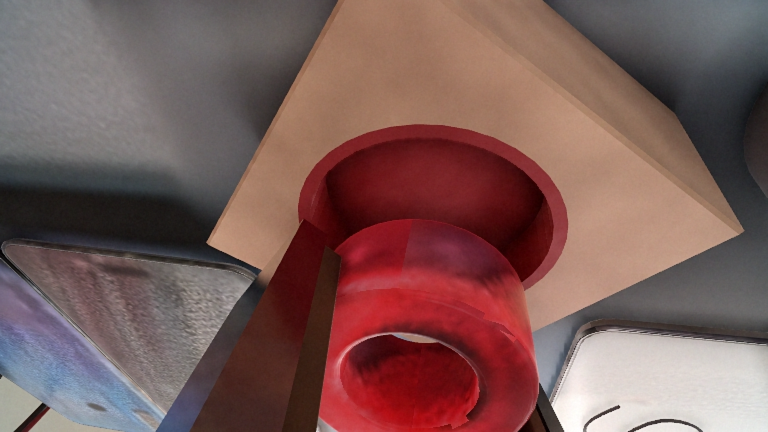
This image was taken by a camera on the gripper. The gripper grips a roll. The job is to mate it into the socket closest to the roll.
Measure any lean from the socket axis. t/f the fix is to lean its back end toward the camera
false
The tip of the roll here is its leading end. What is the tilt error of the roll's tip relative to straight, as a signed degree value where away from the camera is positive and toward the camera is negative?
+14°
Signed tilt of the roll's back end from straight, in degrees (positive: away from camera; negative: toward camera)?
-14°
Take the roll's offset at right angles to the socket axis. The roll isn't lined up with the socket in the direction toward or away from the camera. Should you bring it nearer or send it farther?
Nearer
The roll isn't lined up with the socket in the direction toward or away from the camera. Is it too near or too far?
Too far
